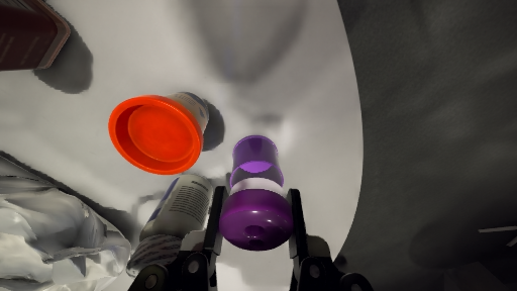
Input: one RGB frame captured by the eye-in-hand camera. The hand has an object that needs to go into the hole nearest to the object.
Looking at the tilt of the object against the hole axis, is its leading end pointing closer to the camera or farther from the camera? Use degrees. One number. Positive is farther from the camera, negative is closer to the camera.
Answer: -5

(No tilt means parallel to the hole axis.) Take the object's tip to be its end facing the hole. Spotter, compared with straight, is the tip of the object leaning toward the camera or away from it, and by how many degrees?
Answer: Toward the camera, 5°

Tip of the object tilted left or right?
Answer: Right

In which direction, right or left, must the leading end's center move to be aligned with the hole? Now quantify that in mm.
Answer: 0.3 mm right

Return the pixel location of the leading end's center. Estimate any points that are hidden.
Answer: (257, 197)

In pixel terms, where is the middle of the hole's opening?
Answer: (257, 182)

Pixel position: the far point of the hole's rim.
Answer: (258, 200)

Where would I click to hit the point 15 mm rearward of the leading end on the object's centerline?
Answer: (256, 216)

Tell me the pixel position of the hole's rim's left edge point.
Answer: (231, 184)

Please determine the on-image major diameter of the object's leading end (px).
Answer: 55

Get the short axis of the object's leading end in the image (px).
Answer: 36

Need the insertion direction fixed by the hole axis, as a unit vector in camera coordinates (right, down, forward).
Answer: [-0.05, -0.48, 0.88]

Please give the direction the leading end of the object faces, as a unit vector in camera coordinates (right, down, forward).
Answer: [0.03, -0.56, 0.83]

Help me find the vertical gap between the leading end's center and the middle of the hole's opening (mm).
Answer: 15.7

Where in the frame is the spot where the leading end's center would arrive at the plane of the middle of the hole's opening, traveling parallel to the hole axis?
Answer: (256, 182)

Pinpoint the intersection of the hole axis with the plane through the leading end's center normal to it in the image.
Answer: (257, 197)

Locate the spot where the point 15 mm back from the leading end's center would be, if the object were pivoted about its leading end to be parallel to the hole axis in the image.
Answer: (258, 215)

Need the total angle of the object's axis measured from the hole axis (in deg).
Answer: 7
